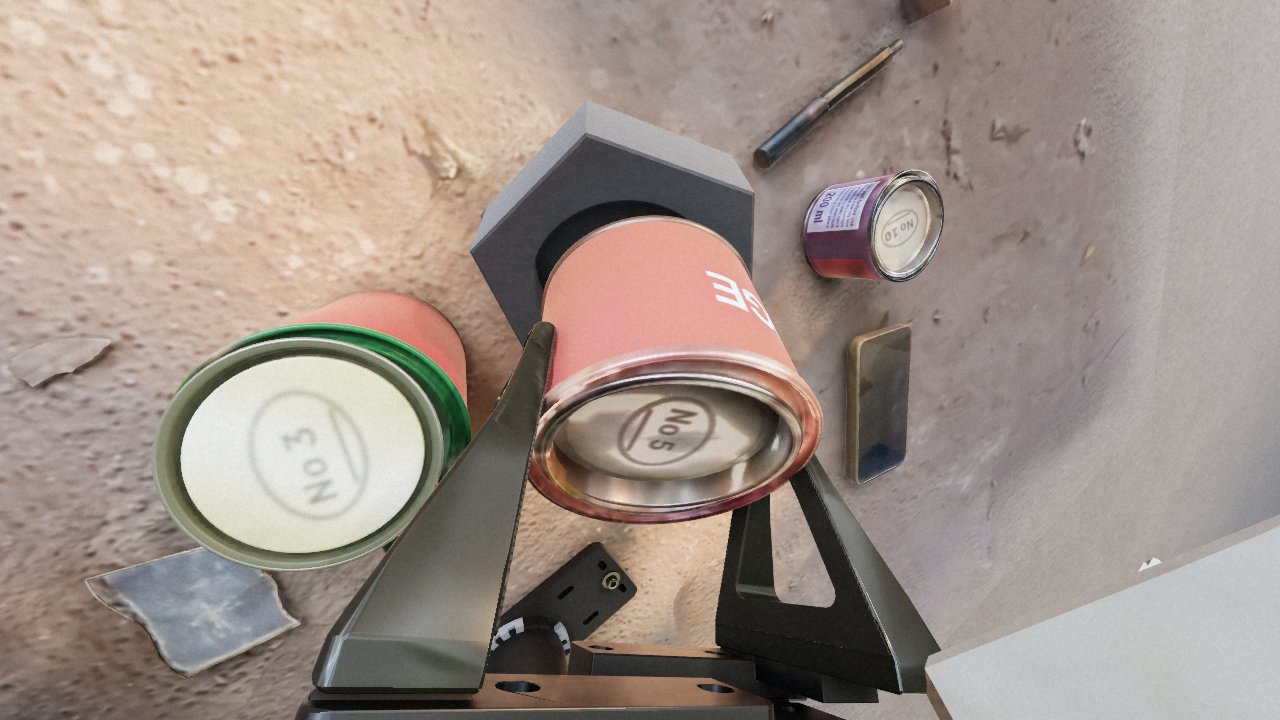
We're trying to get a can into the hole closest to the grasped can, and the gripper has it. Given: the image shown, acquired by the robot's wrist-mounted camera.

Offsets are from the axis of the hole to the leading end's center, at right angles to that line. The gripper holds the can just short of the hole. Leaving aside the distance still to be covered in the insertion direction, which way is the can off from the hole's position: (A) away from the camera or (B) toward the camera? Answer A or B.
B
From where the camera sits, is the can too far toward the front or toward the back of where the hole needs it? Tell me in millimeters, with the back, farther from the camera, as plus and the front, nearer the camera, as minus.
-12 mm
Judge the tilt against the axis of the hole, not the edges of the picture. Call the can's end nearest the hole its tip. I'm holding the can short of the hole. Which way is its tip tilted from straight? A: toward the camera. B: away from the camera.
B
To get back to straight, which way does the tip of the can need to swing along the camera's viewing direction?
Toward the camera
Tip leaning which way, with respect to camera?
Away from the camera.
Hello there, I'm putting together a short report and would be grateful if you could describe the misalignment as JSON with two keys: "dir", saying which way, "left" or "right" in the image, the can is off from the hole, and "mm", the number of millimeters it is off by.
{"dir": "right", "mm": 8}
